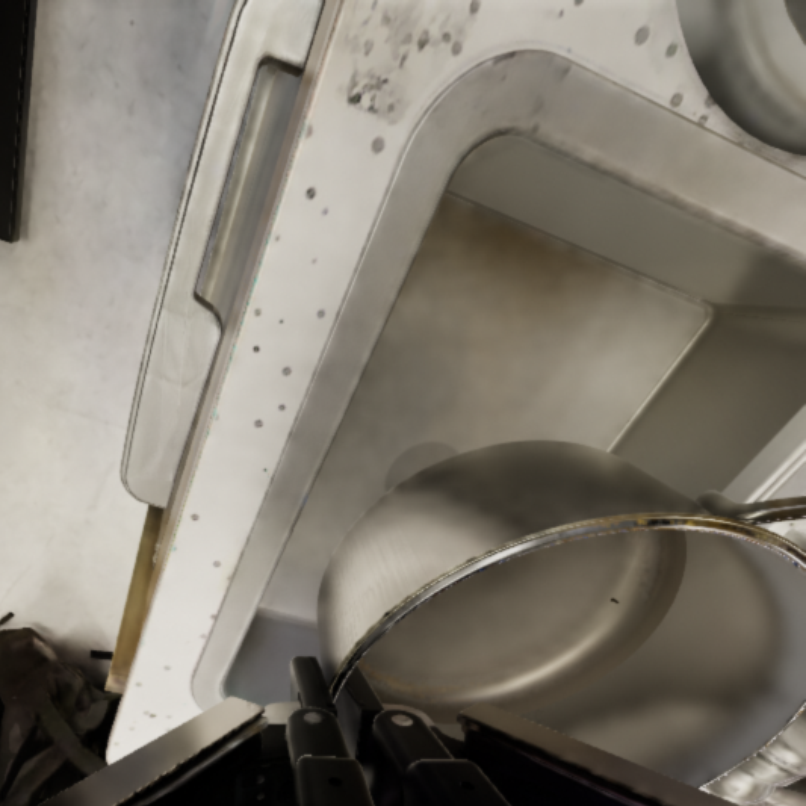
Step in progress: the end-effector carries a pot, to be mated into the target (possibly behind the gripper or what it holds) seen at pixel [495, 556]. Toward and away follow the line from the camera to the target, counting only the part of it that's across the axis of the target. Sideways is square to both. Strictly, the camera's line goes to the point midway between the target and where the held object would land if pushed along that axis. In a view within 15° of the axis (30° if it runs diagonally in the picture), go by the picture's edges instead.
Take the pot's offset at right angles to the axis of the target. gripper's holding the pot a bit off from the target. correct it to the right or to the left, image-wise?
to the right
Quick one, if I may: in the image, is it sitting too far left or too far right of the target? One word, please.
left
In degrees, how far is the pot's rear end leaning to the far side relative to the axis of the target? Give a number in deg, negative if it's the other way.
0
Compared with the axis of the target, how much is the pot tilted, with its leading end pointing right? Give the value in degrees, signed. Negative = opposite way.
+1
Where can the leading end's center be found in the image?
x=476, y=585
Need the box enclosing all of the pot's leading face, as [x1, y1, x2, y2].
[332, 450, 632, 683]
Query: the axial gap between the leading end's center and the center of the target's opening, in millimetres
18 mm
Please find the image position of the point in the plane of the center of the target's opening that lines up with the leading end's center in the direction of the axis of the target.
x=458, y=558
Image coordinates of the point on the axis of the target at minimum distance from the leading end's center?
x=515, y=583
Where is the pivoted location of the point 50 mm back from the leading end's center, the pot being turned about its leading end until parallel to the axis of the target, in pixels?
x=541, y=687
